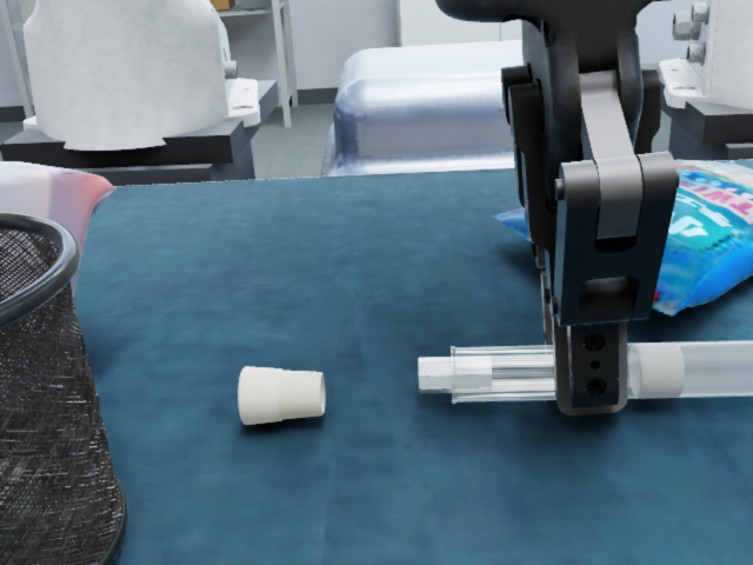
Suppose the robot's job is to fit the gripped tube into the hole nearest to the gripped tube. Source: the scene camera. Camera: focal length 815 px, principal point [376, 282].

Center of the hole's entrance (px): [322, 393]
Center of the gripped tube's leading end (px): [419, 375]
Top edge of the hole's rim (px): [322, 374]
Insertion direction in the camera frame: [-1.00, 0.03, 0.05]
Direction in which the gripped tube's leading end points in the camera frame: [-1.00, 0.03, 0.08]
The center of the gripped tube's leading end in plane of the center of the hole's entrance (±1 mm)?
No
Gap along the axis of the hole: 33 mm
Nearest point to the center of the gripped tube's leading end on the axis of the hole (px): [419, 391]
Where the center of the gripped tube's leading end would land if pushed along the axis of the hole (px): [324, 377]
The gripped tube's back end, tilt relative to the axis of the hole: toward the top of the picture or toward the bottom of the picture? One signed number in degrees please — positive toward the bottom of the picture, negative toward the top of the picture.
0.2
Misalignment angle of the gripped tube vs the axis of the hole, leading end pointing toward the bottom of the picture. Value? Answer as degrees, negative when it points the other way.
-0.2
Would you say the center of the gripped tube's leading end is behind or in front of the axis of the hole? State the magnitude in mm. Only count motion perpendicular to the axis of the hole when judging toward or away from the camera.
Unclear from this view: probably between 4 mm in front and 10 mm behind. A closer look or another angle would help.
